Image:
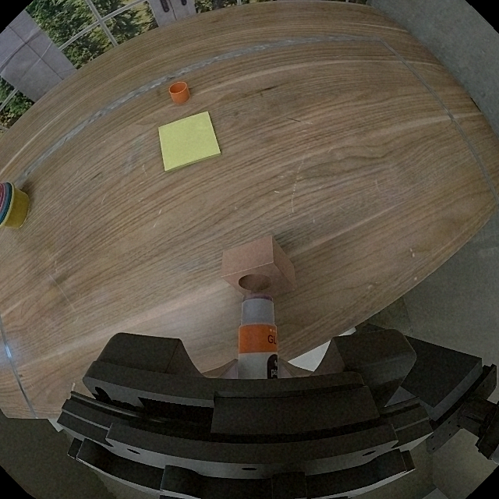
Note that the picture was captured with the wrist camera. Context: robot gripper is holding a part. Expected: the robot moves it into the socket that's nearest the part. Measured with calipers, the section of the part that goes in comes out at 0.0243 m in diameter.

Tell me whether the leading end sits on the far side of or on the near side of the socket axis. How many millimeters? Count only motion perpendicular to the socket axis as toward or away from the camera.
0 mm
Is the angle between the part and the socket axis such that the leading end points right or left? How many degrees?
0°
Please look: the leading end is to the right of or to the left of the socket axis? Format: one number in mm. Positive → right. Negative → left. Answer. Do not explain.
2
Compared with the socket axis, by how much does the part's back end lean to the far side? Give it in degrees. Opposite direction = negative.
3
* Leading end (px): [257, 297]
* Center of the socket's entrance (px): [255, 282]
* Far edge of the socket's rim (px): [255, 290]
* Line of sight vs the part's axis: 68°
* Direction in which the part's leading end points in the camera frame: [0.01, -0.83, 0.57]
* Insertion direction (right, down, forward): [0.02, -0.79, 0.61]
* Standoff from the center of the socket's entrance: 13 mm
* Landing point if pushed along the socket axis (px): [257, 282]
